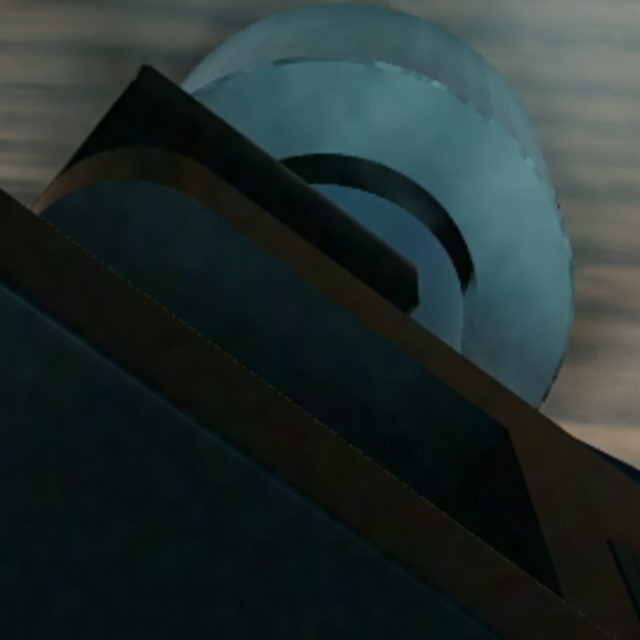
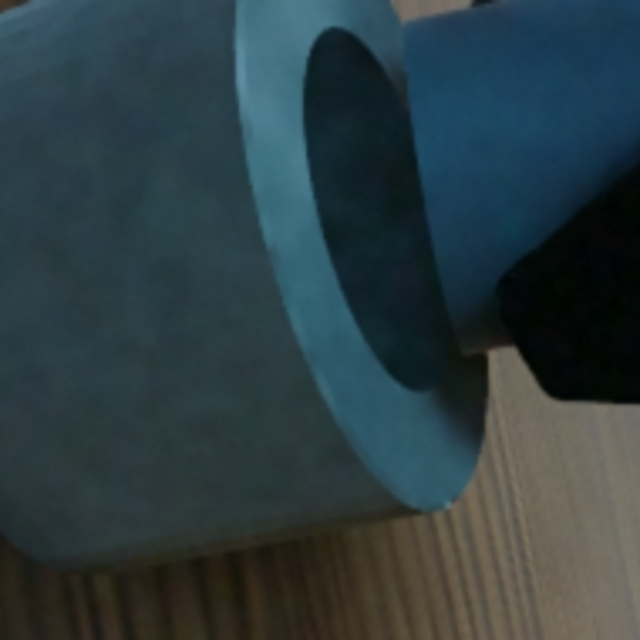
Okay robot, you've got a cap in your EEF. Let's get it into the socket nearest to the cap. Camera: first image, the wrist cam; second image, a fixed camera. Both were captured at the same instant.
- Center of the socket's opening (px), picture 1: [327, 297]
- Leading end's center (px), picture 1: [325, 303]
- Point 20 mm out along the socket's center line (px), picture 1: [314, 365]
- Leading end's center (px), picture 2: [437, 190]
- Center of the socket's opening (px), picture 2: [384, 211]
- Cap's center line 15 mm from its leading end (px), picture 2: [595, 159]
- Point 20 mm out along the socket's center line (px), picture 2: [580, 155]
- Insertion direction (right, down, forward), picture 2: [-0.89, 0.19, 0.42]
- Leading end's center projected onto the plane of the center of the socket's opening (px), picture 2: [377, 207]
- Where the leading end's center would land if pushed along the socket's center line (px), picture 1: [329, 284]
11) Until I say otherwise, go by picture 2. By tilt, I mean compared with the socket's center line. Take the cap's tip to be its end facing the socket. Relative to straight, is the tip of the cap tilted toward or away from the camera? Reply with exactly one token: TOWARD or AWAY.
TOWARD
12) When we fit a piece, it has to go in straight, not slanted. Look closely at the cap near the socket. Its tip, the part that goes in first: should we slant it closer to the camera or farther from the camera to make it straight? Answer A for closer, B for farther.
B
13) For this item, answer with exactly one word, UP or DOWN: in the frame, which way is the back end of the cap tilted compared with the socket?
DOWN
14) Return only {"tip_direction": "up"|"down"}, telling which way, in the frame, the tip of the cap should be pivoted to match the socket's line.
{"tip_direction": "down"}
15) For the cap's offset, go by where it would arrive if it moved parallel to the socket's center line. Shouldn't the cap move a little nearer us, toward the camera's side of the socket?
No
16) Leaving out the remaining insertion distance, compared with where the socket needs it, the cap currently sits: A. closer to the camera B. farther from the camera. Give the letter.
A
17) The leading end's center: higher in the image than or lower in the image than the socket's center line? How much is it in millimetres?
Higher, 0.6 mm
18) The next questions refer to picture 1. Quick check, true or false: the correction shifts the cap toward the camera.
False
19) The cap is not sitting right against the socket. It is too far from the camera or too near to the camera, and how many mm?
Too near to the camera, by 1.8 mm.
